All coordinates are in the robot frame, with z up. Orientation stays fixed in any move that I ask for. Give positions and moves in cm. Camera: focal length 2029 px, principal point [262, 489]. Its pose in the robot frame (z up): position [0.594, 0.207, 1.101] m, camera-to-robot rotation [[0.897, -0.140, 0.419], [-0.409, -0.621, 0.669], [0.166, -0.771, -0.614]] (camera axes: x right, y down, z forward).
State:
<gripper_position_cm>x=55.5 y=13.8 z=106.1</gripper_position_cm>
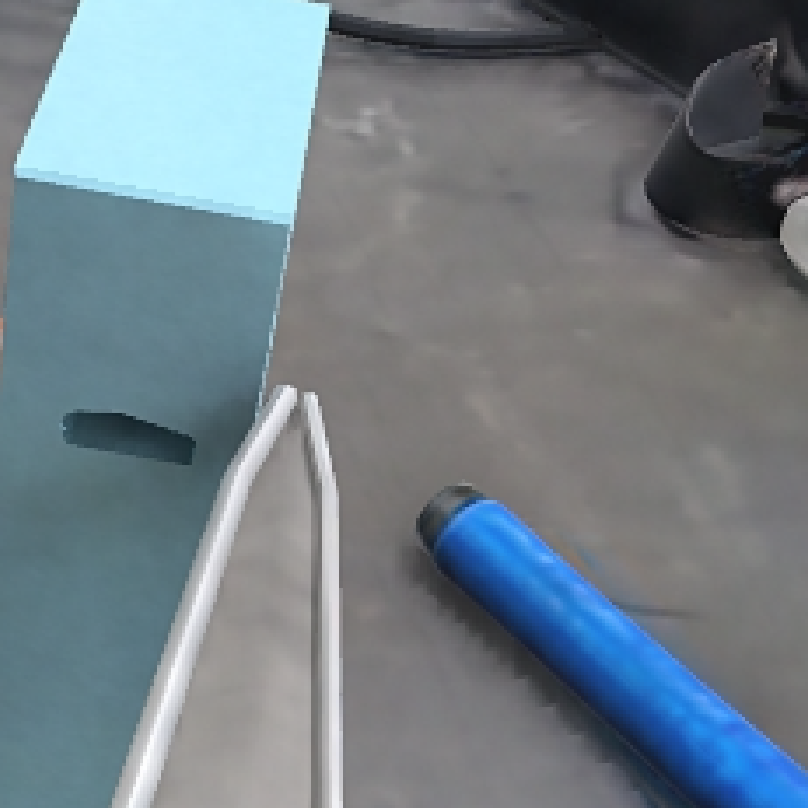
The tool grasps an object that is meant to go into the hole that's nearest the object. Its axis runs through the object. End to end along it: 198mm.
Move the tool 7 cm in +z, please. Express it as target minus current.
x=0.0 y=0.0 z=7.0

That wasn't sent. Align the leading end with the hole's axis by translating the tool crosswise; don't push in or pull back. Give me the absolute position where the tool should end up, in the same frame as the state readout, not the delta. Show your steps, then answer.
Now at x=55.5 y=13.8 z=106.1
Move by x=-0.8 y=0.5 z=-0.6
x: 55.5 - 0.8 = 54.7
y: 13.8 + 0.5 = 14.3
z: 106.1 - 0.6 = 105.5
Answer: x=54.7 y=14.3 z=105.5
